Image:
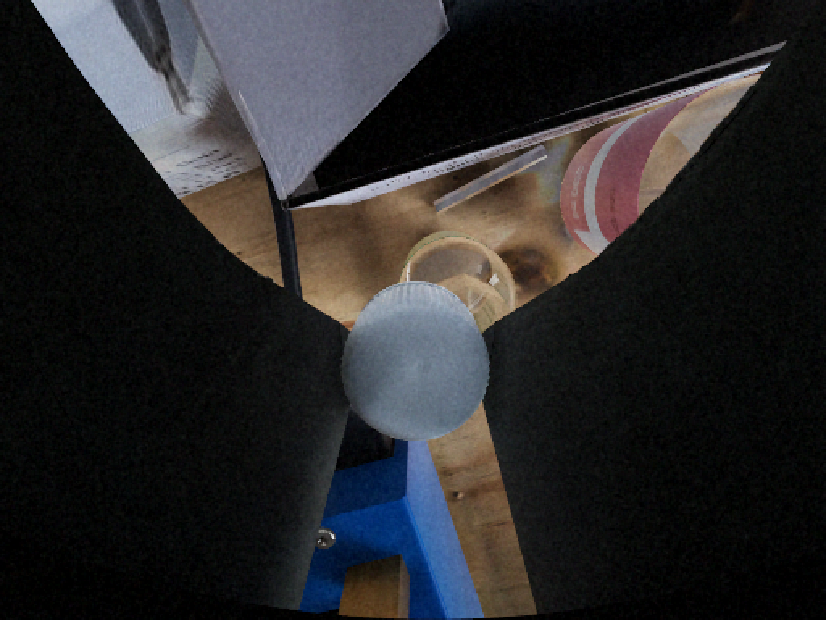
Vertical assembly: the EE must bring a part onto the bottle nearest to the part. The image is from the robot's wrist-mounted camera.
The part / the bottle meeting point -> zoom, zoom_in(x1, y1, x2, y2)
zoom_in(290, 240, 590, 540)
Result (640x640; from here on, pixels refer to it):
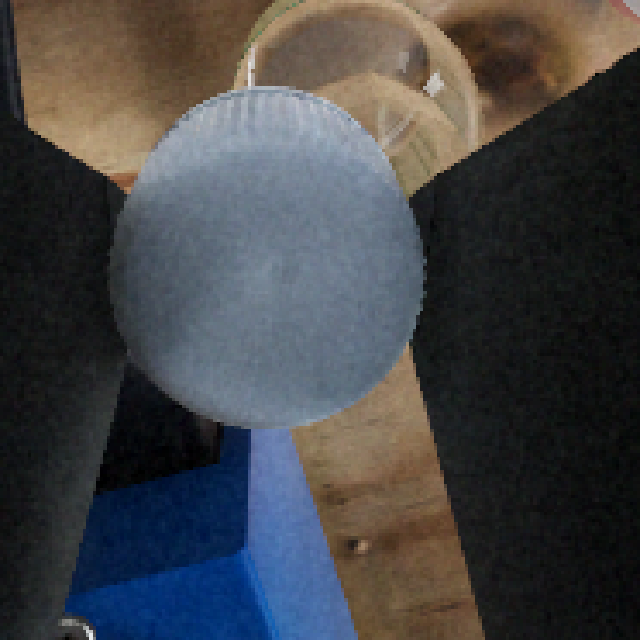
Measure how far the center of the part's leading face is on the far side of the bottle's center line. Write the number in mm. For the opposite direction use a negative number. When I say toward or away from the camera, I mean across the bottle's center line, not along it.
-3
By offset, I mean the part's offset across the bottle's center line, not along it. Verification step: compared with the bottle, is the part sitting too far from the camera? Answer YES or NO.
NO
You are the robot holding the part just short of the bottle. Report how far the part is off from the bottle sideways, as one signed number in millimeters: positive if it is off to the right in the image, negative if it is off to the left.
-14 mm
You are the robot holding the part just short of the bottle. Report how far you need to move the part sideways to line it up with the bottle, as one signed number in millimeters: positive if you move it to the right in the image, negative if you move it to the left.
+14 mm
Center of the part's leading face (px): (266, 216)
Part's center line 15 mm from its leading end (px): (266, 259)
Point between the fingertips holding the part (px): (267, 181)
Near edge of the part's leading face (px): (242, 87)
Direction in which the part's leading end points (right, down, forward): [0.01, -0.22, 0.97]
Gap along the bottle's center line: 10 mm
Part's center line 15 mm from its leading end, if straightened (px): (265, 262)
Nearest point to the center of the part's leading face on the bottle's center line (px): (386, 221)
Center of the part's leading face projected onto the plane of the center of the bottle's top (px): (267, 192)
